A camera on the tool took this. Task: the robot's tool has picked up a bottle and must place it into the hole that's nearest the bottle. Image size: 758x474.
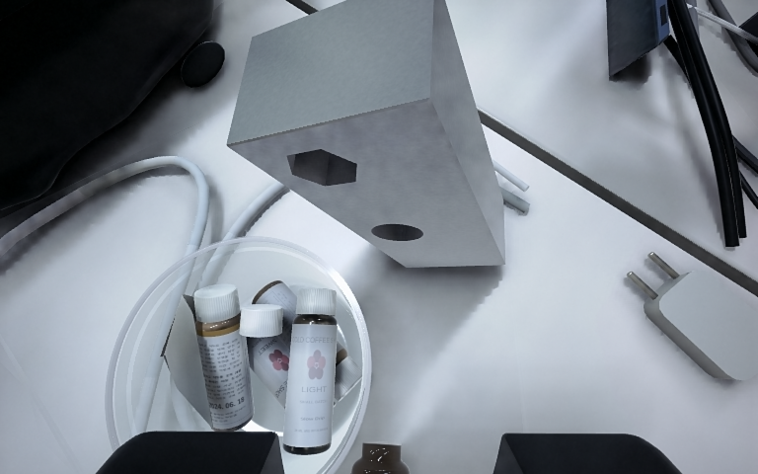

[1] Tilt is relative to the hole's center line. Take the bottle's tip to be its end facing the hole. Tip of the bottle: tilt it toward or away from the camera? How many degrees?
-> Toward, 5°
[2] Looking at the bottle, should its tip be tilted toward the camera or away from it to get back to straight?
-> toward
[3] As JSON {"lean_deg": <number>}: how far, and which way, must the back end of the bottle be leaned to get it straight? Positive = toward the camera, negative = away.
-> {"lean_deg": -5}
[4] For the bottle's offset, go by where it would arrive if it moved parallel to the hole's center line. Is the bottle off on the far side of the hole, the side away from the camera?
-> Yes
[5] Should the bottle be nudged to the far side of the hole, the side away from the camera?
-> No
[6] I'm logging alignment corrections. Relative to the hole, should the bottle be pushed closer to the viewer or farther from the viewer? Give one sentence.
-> It should be pushed closer to the viewer.
